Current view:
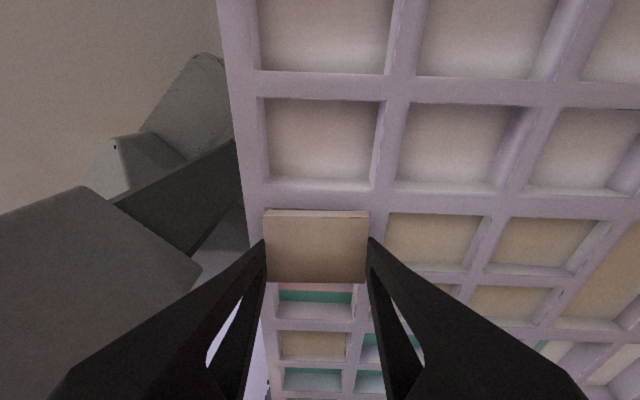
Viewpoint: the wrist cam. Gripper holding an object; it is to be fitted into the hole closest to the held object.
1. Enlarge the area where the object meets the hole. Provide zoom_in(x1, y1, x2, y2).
zoom_in(210, 130, 420, 340)
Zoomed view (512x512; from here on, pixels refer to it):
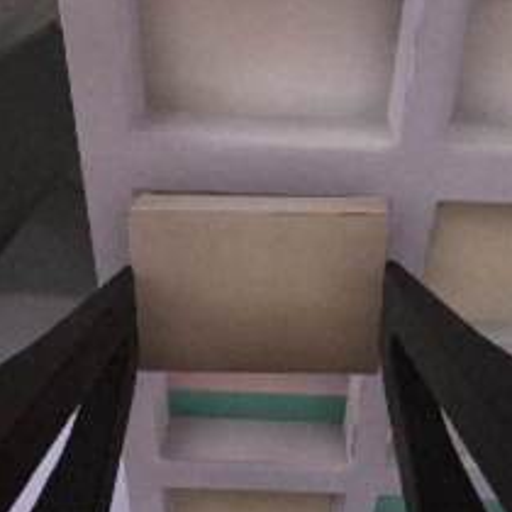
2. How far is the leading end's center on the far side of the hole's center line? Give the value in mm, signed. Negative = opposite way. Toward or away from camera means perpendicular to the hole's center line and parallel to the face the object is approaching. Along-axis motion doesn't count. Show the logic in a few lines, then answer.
Leading end at x=259, y=274, hole at x=260, y=269
Gap along the axis ≈ 5.0 mm
Pushed straight in, it lands at x=260, y=261
Its miss has a component of 8.5 px nearer to the camera
Scale that way ≈ 3.45 px/mm
Offset = 8.5 / 3.45 = 2.5 mm
Final answer: -2.5
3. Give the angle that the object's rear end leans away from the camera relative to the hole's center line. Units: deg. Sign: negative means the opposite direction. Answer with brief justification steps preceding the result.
If it were straight, the object would be seen about 38° from end-on
It's seen about 27° from end-on
Its rear end leans 38 - 27 = 11° nearer to the camera, so its leading end points further from the camera
Final answer: -11
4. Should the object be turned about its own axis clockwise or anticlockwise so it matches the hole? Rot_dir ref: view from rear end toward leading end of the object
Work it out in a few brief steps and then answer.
Across its leading end, its midline runs from x=144, y=273 to x=375, y=276
Matched to the hole, that would run from x=144, y=270 to x=375, y=279
So it's rolled about 2° anticlockwise
Final answer: Clockwise
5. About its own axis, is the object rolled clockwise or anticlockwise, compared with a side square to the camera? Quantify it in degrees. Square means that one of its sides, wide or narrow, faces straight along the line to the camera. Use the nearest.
Anticlockwise, 3°
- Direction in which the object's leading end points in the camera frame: [0.01, -0.26, 0.97]
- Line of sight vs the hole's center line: 37°
